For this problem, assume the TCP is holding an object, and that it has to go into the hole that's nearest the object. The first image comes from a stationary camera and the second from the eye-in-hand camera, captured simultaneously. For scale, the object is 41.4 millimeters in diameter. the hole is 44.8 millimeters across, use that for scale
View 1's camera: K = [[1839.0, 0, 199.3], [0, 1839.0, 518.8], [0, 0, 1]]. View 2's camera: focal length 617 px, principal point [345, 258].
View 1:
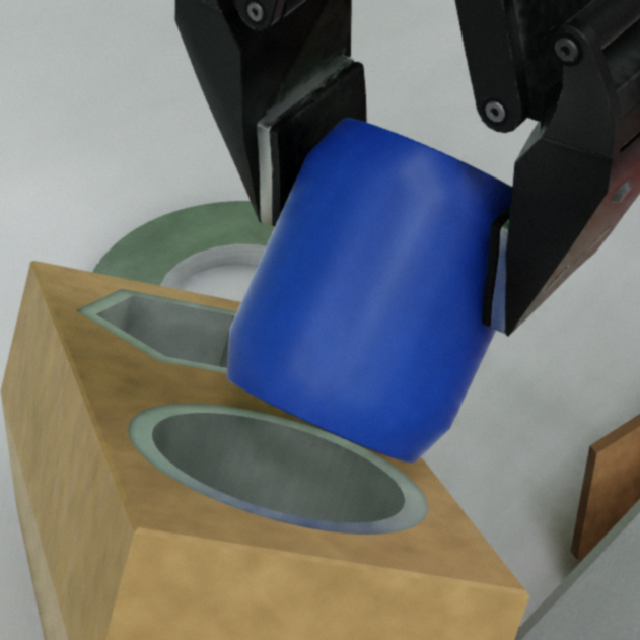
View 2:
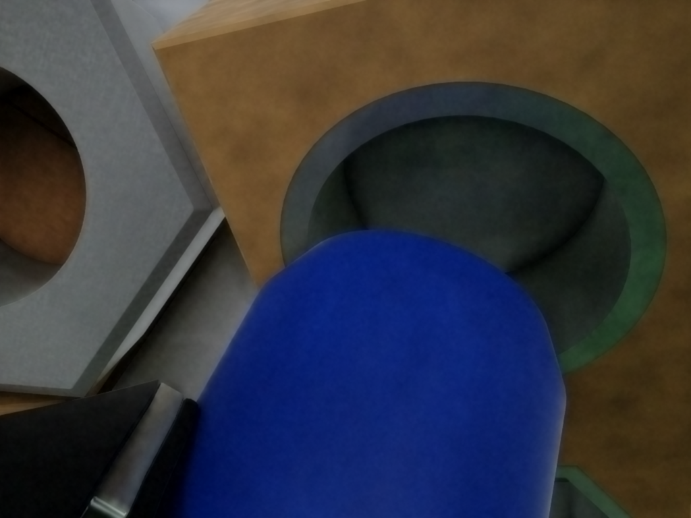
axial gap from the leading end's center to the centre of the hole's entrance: 8.2 mm
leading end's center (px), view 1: [320, 420]
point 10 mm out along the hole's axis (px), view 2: [455, 309]

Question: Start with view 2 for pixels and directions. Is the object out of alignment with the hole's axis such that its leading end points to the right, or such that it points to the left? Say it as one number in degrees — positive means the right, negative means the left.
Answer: 9

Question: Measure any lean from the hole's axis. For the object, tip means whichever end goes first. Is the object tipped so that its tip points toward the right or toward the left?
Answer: Its tip points toward the right.

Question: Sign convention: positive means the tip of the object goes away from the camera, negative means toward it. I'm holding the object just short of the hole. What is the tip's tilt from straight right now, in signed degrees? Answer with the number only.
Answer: -13
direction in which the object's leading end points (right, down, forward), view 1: [-0.41, 0.90, 0.14]
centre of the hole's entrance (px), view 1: [278, 465]
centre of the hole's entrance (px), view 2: [459, 263]

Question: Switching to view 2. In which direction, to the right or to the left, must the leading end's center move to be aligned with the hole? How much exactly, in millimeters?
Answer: right, 5.0 mm
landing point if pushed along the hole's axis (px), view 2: [422, 284]
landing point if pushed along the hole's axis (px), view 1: [307, 463]

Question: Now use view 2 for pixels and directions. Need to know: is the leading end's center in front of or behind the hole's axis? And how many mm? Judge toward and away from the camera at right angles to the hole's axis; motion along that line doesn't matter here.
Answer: behind, 4.8 mm

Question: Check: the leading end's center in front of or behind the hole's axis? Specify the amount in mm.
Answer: behind, 4.8 mm
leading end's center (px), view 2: [415, 321]
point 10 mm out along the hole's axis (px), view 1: [294, 411]
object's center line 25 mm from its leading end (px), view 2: [354, 493]
